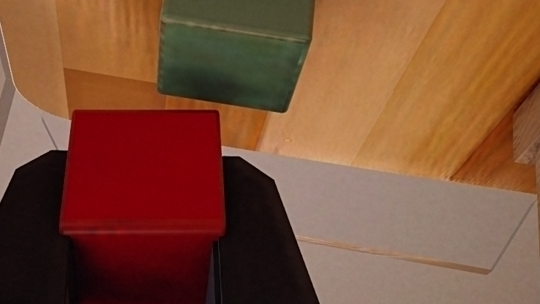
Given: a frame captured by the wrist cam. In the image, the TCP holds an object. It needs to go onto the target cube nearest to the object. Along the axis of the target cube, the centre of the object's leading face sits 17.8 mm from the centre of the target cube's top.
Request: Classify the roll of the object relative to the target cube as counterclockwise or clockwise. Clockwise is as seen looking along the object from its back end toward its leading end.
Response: counterclockwise
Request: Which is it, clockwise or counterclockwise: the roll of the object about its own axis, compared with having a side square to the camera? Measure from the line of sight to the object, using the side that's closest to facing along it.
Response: counterclockwise
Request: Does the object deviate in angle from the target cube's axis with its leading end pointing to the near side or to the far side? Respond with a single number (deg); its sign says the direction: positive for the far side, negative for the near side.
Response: 16
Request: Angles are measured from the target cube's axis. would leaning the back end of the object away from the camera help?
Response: yes
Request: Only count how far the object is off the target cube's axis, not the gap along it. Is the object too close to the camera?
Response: No.
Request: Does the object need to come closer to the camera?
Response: Yes.
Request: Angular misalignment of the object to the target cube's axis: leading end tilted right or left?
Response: left
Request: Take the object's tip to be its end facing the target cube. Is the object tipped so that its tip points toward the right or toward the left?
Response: Its tip points toward the left.
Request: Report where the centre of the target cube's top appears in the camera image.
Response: x=227, y=70
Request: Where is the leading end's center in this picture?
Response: x=147, y=156
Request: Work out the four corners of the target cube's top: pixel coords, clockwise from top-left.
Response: x=157, y=17, x=313, y=41, x=287, y=116, x=155, y=95
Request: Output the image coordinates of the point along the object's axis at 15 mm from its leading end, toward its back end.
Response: x=145, y=215
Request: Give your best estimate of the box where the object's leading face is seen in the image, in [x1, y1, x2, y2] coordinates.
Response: [72, 105, 219, 201]
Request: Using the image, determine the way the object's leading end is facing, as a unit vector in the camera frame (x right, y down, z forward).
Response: [-0.01, -0.72, 0.69]
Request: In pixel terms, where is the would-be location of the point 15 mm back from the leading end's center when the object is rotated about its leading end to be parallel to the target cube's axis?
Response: x=133, y=224
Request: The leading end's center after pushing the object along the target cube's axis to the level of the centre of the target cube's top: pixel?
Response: x=161, y=82
